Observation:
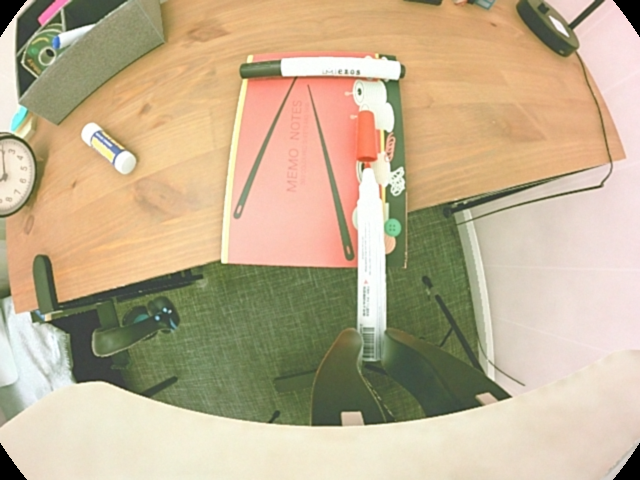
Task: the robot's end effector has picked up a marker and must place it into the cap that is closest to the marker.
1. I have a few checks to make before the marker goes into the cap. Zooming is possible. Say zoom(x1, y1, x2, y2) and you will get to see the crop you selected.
zoom(310, 110, 410, 210)
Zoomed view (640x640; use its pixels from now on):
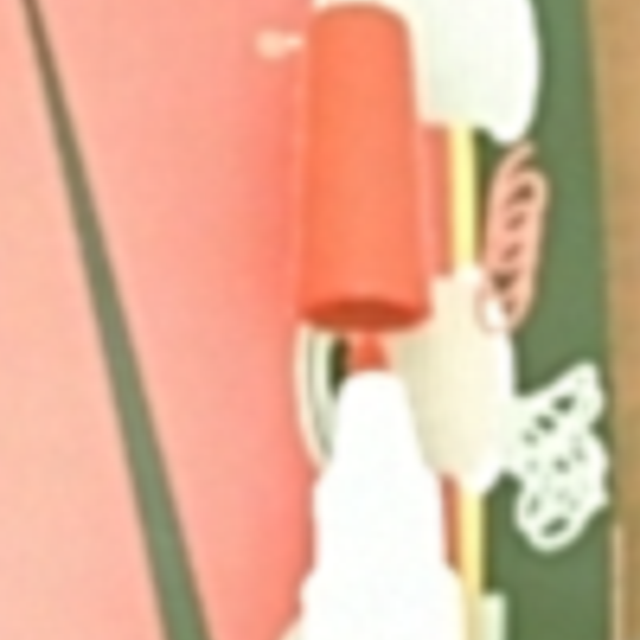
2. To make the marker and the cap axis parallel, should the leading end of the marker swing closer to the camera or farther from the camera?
Closer
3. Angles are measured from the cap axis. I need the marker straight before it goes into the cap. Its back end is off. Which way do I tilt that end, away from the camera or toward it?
Away from the camera.
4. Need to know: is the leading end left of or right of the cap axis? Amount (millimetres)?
Right, 1 mm
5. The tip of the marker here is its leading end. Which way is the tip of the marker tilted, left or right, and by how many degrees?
Left, 2.6 degrees
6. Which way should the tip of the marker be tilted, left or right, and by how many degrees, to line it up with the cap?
Right, 2.6 degrees
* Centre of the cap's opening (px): [363, 314]
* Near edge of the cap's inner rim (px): [363, 295]
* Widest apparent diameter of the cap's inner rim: 115 px
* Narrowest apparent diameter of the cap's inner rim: 37 px
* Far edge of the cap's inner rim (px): [363, 332]
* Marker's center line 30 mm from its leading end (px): [381, 597]
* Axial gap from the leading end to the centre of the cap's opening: 3 mm
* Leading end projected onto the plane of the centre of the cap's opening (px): [368, 320]
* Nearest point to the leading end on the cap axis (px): [363, 338]
